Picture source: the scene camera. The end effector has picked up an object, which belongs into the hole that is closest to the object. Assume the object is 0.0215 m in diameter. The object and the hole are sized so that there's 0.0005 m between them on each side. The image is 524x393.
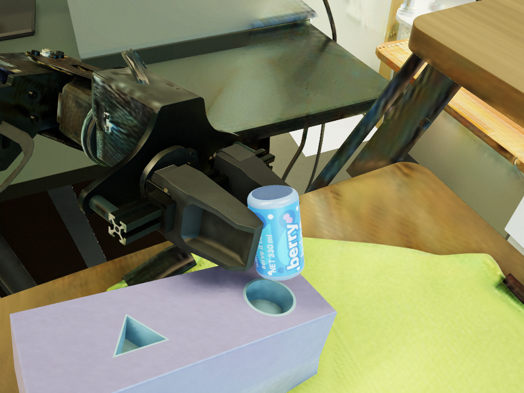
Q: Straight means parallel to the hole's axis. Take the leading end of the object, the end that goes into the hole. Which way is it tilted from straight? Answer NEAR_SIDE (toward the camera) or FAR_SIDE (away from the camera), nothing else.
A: NEAR_SIDE
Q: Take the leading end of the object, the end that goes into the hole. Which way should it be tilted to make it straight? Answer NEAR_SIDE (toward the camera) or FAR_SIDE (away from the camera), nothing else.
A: FAR_SIDE
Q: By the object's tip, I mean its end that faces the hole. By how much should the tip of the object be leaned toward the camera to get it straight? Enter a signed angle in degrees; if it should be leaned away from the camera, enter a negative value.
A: -5°
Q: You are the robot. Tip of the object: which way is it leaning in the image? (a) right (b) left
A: a
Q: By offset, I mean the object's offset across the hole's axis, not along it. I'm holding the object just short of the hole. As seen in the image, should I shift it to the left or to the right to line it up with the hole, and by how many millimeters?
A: To the left, 1.5 mm
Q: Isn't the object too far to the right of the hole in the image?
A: Yes
